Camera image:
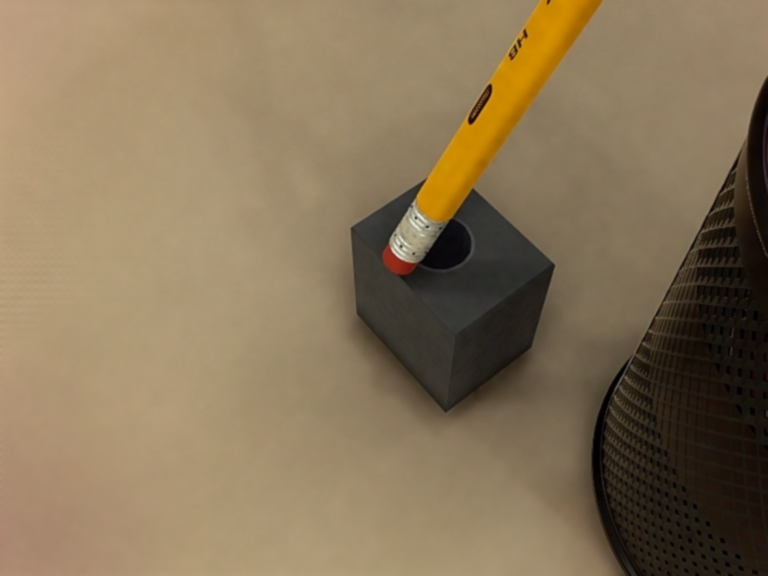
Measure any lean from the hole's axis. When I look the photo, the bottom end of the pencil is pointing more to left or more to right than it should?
left

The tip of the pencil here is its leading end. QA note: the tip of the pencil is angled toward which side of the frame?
Left

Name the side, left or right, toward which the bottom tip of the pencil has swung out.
left

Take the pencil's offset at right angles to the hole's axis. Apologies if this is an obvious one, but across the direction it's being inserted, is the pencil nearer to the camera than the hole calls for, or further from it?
nearer

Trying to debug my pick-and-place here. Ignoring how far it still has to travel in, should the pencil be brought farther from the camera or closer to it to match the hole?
Farther

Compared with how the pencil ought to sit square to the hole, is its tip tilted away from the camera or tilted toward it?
Toward it

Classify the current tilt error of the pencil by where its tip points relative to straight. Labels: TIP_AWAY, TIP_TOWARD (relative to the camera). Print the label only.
TIP_TOWARD

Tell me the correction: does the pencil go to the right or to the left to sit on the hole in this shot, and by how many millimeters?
To the right, 8 millimeters

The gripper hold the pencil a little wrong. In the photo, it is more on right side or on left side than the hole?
Left side

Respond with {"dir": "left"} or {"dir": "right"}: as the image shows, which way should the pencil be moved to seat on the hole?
{"dir": "right"}
